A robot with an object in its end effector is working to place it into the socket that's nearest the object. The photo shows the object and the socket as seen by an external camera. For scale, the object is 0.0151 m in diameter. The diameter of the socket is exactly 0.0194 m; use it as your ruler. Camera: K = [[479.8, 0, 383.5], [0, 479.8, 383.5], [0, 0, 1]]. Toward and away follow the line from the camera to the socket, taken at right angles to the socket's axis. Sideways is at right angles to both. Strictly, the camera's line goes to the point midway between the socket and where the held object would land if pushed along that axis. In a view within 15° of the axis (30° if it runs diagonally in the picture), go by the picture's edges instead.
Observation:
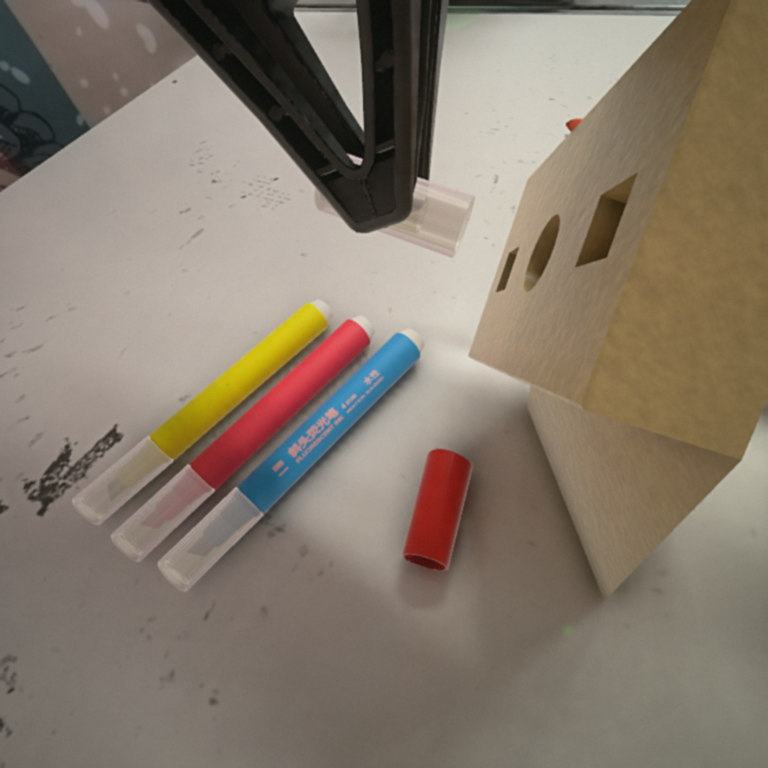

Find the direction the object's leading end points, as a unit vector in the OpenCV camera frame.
[0.92, 0.36, -0.12]

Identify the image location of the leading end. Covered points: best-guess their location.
x=463, y=227

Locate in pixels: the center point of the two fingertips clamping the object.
x=390, y=215

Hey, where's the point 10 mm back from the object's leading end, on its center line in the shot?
x=425, y=214

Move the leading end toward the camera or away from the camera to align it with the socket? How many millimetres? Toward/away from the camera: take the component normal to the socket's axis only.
away, 2 mm

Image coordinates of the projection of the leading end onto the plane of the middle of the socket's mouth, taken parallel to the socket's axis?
x=542, y=253

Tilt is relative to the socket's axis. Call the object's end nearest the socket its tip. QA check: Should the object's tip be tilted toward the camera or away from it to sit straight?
The tip should be tilted 9° away from the camera.

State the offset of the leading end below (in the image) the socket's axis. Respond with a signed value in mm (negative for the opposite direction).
0

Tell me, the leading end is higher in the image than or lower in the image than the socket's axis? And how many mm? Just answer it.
0 mm

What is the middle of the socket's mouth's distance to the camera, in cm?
12.9 cm

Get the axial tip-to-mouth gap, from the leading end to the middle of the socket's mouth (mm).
20 mm

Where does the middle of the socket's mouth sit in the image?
x=540, y=254

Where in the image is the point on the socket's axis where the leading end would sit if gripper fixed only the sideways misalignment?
x=462, y=229

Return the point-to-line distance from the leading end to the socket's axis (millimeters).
2 mm
